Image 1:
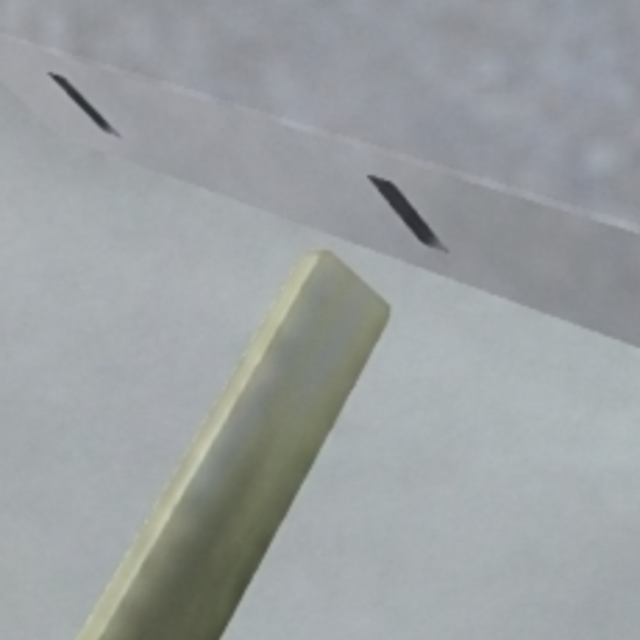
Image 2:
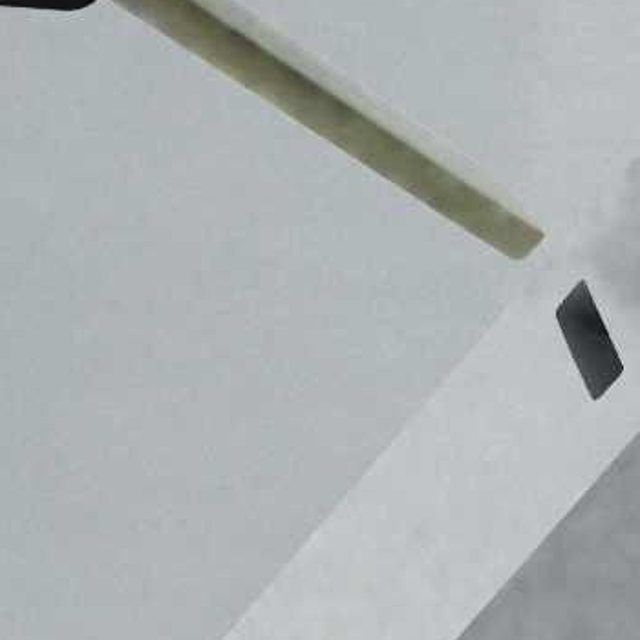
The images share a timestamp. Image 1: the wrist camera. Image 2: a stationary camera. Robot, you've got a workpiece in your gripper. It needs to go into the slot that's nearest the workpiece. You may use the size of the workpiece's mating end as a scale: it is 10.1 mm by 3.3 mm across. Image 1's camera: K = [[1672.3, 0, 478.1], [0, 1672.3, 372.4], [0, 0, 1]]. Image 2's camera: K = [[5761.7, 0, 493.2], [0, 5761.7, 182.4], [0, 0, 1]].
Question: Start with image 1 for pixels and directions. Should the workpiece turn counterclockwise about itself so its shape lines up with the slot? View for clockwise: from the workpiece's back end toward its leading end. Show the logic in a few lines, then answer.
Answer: Across its leading end, its midline runs from [313, 245] to [385, 310]
Matched to the slot, that would run from [321, 246] to [378, 310]
So it's rolled about 11° counterclockwise
So: No
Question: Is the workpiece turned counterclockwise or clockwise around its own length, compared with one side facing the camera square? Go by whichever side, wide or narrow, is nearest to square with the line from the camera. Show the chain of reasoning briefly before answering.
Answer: Across its leading end, its midline runs from [313, 245] to [385, 310]
Square to the camera, that would run from [301, 251] to [398, 306]
So it's rolled about 33° clockwise
So: Clockwise
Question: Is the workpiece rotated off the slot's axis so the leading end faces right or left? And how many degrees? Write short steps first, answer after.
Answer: Leading end at [350, 278]
30 mm back along its center line: [180, 583]
If it were straight, that would be at [139, 564]
The difference has a component of 43.4 px right
At about 12.39 px/mm, that's 43.4 / 12.39 = 3.5 mm
Its back end leans asin(3.5 / 30) = 7° that way, so its leading end points left
So: 7 deg left
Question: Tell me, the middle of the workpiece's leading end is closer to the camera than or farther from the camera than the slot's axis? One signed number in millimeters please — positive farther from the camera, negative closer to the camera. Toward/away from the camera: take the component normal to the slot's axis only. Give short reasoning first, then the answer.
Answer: Image 1: leading end at [350, 278], slot at [407, 214]
Image 2: leading end at [509, 221], slot at [588, 340]
Let g be the gap along the axis, d the offset away from image 1's camera, and s the offset to the right in image 1
s ≈ -0.7 mm
In image 1 it looks 7.5 mm out along the axis: 0.96 g + 0.29 d = 7.5
In image 2 it looks -6.4 mm across the axis (down is positive): 0.98 d - 0.18 s = -6.4
Solving: g = 9.8 mm, d = -6.7 mm
So: -6.7
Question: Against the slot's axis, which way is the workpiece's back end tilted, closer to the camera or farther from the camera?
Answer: Closer
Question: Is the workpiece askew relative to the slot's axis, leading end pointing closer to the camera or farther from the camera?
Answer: Farther
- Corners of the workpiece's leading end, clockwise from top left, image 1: [302, 246], [325, 245], [396, 311], [374, 310]
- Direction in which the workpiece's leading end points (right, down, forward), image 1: [0.43, -0.83, 0.36]
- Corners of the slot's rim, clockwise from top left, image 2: [583, 276], [624, 369], [593, 405], [552, 312]
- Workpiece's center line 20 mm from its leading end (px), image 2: [338, 109]
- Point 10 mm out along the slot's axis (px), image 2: [490, 303]
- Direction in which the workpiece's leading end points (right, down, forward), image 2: [0.64, 0.42, 0.64]
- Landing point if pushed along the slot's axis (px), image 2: [604, 258]
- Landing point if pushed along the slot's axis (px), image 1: [414, 191]
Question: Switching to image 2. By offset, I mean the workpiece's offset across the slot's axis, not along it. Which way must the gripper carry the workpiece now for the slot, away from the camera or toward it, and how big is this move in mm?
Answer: Toward the camera, 1.9 mm.
